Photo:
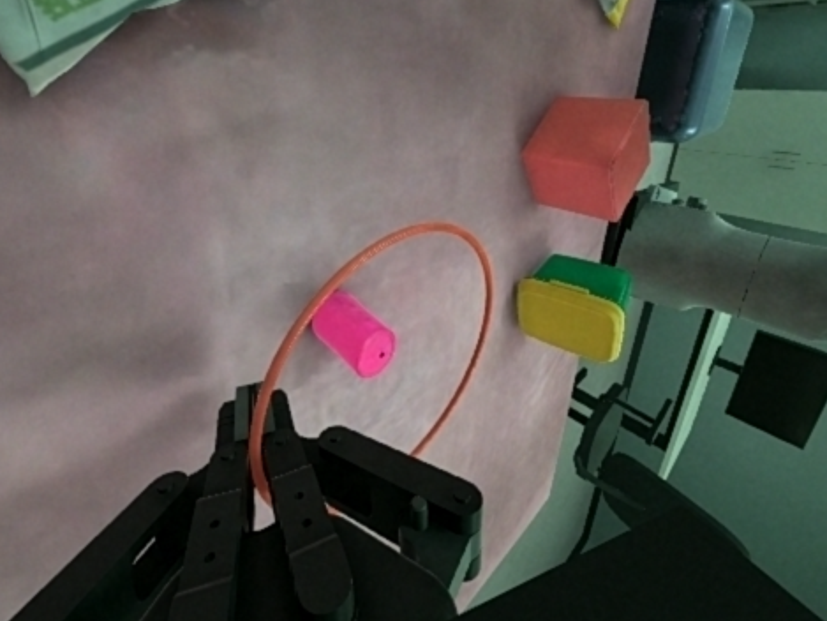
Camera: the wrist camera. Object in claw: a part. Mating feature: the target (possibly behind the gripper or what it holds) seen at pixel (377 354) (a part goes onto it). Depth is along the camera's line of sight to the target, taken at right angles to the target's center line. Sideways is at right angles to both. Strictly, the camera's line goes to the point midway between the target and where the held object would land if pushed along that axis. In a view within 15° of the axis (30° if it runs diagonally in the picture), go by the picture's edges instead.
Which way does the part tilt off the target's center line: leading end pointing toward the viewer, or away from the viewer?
toward
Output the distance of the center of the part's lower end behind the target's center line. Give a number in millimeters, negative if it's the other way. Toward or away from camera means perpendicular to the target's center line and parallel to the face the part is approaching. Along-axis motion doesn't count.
-8.1
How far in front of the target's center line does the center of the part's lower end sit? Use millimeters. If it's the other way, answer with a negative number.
+8.1
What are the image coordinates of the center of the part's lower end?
[396, 368]
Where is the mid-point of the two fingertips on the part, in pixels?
[255, 411]
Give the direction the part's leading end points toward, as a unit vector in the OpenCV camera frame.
[-0.68, -0.31, 0.67]
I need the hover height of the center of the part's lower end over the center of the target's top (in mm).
20.2
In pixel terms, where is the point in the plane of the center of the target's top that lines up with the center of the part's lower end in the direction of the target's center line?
[369, 348]
